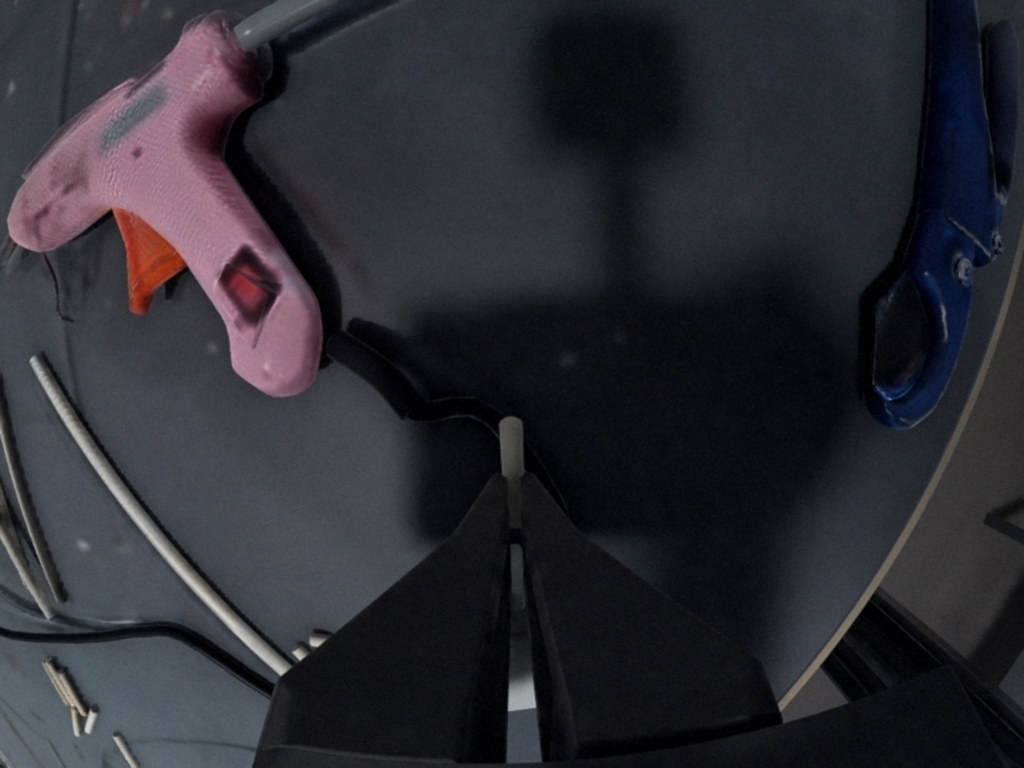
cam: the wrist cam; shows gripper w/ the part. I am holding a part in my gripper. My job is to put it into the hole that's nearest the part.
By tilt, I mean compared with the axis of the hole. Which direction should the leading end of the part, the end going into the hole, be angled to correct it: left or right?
left

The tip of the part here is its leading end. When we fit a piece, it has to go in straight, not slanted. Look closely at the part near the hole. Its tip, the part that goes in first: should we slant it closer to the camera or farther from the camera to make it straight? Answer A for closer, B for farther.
A

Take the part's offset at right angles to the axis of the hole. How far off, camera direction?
4 mm too far from the camera.

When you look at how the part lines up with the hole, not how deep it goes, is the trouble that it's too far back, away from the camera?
Yes

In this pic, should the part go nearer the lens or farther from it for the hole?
Nearer
